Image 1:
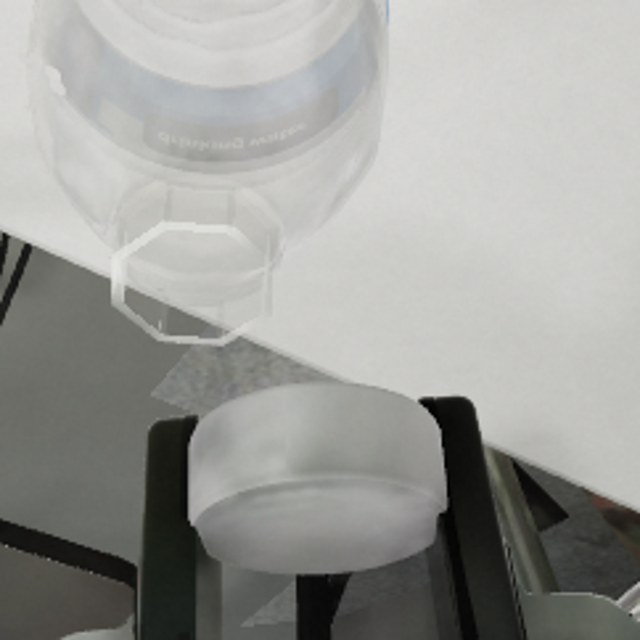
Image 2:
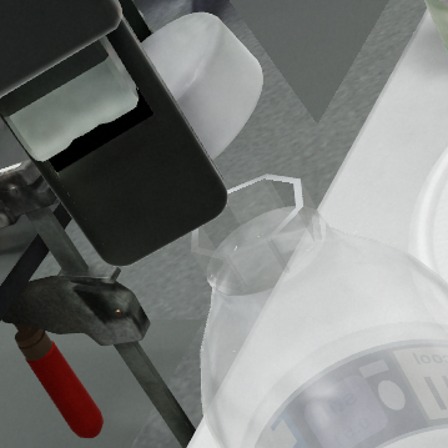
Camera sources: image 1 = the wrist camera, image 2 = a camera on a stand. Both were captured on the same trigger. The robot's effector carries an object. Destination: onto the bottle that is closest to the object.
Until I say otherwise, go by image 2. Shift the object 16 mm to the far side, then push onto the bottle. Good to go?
Not yet. Tilt the object's tail end 13° right, pivoting on its leading end. Then make that move, and guide it straight on.
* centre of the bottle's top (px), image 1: [195, 286]
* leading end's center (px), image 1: [314, 438]
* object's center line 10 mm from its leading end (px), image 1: [318, 517]
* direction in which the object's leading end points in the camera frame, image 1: [-0.03, -0.87, 0.49]
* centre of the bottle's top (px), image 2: [245, 215]
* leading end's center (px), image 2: [193, 127]
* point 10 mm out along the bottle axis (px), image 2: [221, 175]
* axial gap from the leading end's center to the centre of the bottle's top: 29 mm
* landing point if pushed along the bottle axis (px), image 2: [268, 255]
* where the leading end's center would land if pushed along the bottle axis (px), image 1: [308, 273]
